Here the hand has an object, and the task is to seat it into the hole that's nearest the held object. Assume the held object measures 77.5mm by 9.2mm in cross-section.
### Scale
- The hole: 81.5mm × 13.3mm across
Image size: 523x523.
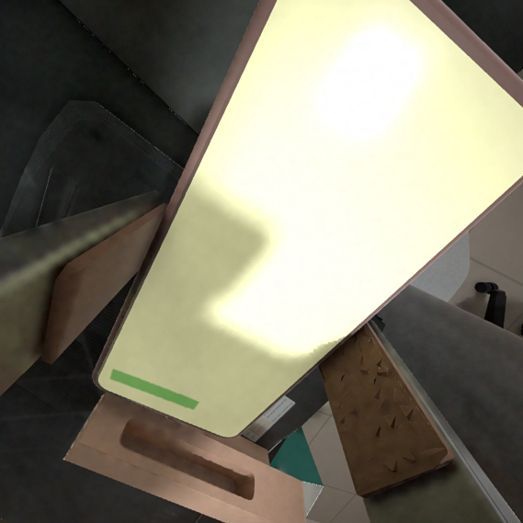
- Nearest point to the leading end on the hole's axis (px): (210, 451)
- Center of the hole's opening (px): (193, 460)

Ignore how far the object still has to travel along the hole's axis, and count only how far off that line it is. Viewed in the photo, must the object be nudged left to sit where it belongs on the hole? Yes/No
No
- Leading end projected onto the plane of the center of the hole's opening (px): (151, 421)

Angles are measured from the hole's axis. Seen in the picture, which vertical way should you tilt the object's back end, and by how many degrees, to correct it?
Down, 7°

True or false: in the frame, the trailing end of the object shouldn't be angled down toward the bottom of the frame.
False

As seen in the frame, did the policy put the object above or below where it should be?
Above

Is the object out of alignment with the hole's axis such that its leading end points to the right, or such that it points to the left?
Right

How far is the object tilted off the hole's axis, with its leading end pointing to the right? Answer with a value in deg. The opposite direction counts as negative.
3

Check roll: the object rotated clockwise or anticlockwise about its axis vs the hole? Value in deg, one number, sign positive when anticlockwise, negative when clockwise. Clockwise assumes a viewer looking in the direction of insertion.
1

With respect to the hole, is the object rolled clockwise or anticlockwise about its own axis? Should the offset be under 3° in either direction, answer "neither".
neither
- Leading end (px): (165, 409)
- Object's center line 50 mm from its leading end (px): (213, 346)
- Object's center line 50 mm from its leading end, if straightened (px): (219, 361)
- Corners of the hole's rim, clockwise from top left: (129, 416), (255, 473), (253, 502), (116, 444)
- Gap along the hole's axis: 17 mm
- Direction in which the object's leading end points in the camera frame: [-0.50, 0.74, 0.45]
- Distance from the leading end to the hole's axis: 30 mm
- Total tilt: 8°
